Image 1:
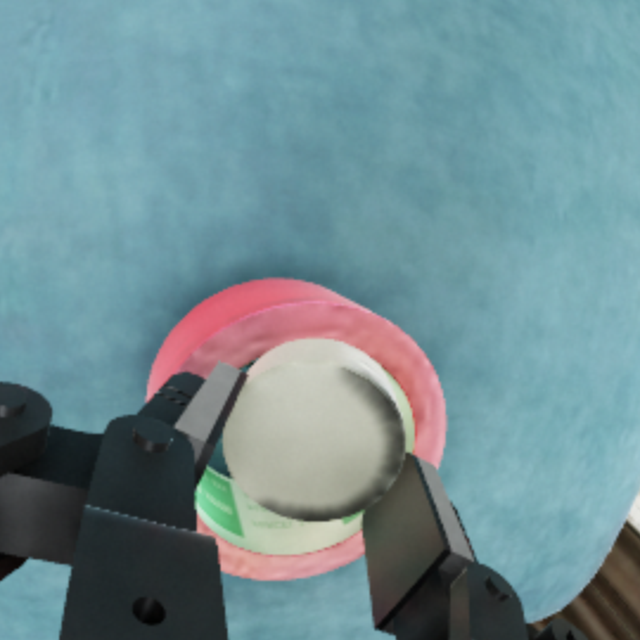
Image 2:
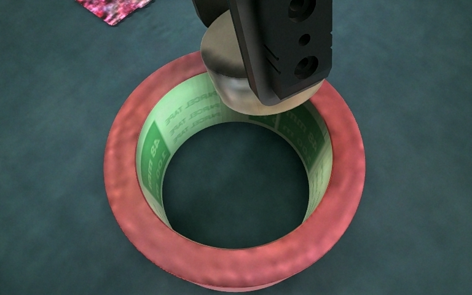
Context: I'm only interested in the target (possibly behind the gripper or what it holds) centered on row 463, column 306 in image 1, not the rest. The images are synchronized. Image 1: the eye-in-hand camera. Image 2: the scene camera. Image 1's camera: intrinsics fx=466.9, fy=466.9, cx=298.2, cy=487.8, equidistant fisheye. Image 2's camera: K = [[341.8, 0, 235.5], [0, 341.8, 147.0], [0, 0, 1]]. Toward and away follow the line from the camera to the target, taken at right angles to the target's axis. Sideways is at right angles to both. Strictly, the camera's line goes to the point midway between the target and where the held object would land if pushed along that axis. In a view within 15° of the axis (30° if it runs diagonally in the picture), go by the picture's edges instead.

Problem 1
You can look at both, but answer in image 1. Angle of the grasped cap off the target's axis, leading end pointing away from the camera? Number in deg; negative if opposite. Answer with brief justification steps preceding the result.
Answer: Leading end at [316, 414]
10 mm back along its center line: [314, 433]
If it were straight, that would be at [328, 432]
The difference has a component of 5.4 px toward the camera
At about 3.65 px/mm, that's 5.4 / 3.65 = 1.5 mm
Its back end leans asin(1.5 / 10) = 9° that way, so its leading end points away from the camera
Answer: 9

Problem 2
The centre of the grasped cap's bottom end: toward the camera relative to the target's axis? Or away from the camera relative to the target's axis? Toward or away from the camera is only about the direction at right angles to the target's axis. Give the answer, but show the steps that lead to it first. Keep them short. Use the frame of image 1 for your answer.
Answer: Image 1: leading end at [316, 414], target at [306, 463]
Image 2: leading end at [269, 73], target at [233, 147]
Let g be the gap along the axis, d the offset away from image 1's camera, and s the offset to the right in image 1
s ≈ 9.3 mm
In image 1 it looks -9.5 mm out along the axis: 0.57 g + 0.82 d - 0.05 s = -9.5
In image 2 it looks 26.2 mm out along the axis: 0.41 g - 0.89 d - 0.2 s = 26.2
Solving: g = 17.7 mm, d = -23.4 mm
Answer: Toward

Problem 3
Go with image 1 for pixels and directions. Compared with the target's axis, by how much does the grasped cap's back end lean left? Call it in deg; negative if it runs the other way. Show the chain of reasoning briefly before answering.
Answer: Leading end at [316, 414]
10 mm back along its center line: [314, 433]
If it were straight, that would be at [328, 432]
The difference has a component of 11.9 px left
At about 4.3 px/mm, that's 11.9 / 4.3 = 2.8 mm
Its back end leans asin(2.8 / 10) = 16° that way, so its leading end points right
Answer: 16
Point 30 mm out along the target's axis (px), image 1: [337, 520]
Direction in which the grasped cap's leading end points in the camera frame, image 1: [0.06, -0.56, 0.83]
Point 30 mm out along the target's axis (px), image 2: [232, 107]
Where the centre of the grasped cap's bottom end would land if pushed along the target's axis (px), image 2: [266, 99]
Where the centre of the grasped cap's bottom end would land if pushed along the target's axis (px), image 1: [297, 389]

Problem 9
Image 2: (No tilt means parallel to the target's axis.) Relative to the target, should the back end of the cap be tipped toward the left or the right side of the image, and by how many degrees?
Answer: Toward the right side, 15 degrees

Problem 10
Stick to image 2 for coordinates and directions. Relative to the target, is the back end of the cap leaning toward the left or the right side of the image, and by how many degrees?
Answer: Toward the left side, 15 degrees

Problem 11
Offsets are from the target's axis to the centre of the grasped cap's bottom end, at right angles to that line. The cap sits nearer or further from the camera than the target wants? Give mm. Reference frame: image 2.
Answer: Further, 22.1 mm.

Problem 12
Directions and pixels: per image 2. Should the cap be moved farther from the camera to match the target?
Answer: No
